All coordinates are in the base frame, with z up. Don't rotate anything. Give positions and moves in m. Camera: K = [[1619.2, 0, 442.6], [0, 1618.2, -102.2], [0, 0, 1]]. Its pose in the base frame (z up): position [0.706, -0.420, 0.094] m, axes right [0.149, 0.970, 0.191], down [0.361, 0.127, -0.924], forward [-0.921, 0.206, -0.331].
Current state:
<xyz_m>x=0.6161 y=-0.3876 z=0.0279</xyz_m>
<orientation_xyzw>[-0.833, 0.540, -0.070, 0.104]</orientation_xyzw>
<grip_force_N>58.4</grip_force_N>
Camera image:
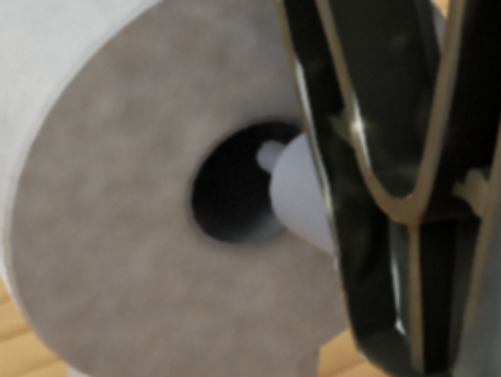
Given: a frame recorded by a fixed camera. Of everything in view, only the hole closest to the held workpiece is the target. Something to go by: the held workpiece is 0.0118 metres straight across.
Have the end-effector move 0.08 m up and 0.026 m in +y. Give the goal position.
x=0.6161 y=-0.3616 z=0.1079
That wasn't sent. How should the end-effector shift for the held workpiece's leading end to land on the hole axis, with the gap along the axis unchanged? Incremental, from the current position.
x=0.0000 y=0.0001 z=-0.0035
